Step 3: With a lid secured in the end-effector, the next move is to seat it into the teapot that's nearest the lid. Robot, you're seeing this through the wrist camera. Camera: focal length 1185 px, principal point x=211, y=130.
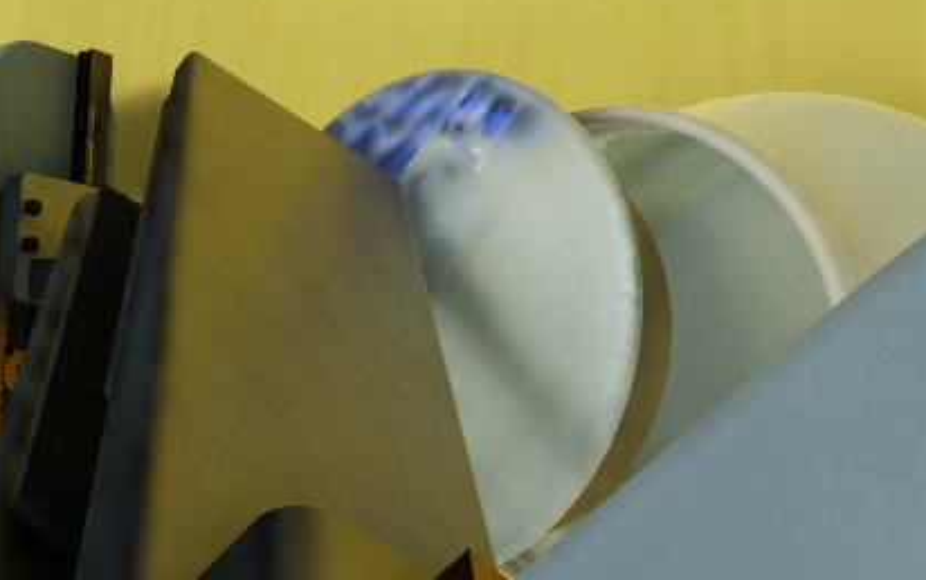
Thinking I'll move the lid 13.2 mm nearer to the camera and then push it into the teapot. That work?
Not yet. Swing the lid's rear end 5 degrees toward the bottom of the picture and 2 degrees nearer to the camera, pivoting on its leading end. Then make that move, and slide it straight in.
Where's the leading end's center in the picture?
x=488, y=333
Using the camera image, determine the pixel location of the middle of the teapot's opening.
x=589, y=349
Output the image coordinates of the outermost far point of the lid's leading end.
x=346, y=316
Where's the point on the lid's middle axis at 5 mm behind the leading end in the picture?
x=464, y=327
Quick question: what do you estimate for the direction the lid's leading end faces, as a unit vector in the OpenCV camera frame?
[0.76, 0.26, 0.59]
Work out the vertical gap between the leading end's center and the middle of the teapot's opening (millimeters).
2.8
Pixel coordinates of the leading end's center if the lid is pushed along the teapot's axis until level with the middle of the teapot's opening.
x=501, y=335
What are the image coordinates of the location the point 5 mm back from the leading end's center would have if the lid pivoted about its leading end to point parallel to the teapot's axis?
x=465, y=330
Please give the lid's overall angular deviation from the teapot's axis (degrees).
5
